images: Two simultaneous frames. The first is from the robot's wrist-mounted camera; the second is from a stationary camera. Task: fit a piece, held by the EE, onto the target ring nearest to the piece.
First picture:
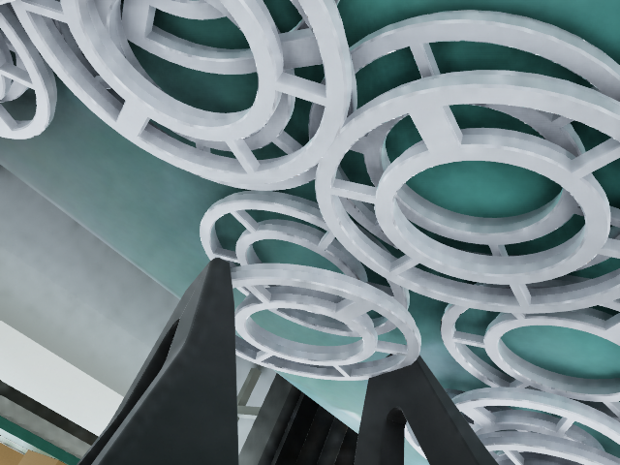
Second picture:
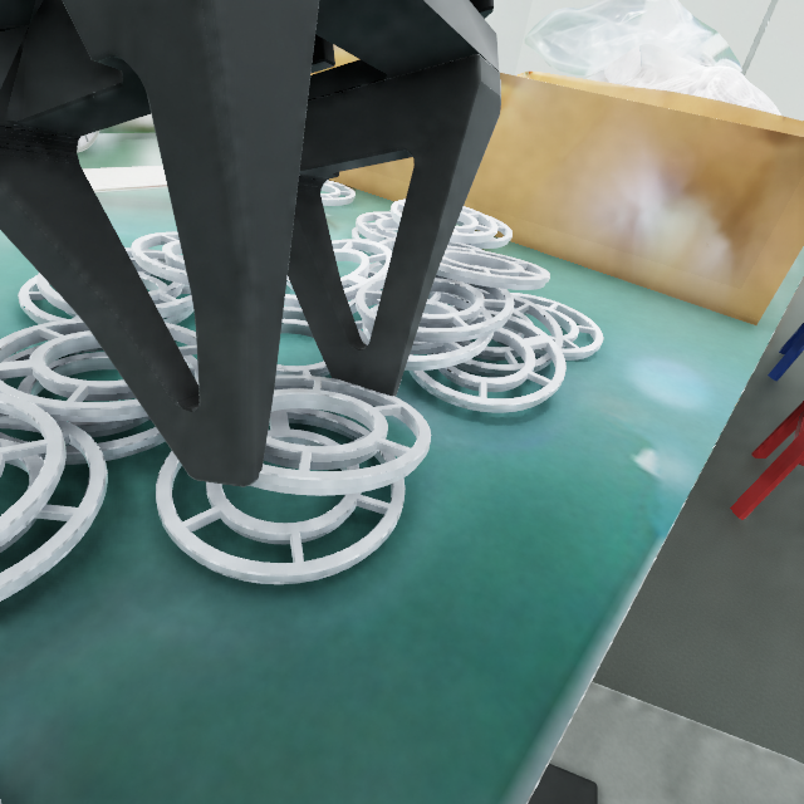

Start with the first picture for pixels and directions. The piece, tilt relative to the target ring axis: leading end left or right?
Left
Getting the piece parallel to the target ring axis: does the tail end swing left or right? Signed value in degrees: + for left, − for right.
12.1
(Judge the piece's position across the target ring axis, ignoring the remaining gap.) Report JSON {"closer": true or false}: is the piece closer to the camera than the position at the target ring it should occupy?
{"closer": false}
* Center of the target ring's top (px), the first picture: [298, 277]
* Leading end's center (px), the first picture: [307, 319]
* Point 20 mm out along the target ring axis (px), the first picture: [262, 350]
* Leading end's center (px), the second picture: [310, 434]
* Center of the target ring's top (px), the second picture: [287, 474]
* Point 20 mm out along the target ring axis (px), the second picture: [290, 400]
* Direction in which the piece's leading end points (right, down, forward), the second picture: [-0.14, 0.92, 0.36]
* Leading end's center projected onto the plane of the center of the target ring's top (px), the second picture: [308, 460]
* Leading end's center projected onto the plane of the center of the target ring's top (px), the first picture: [319, 293]
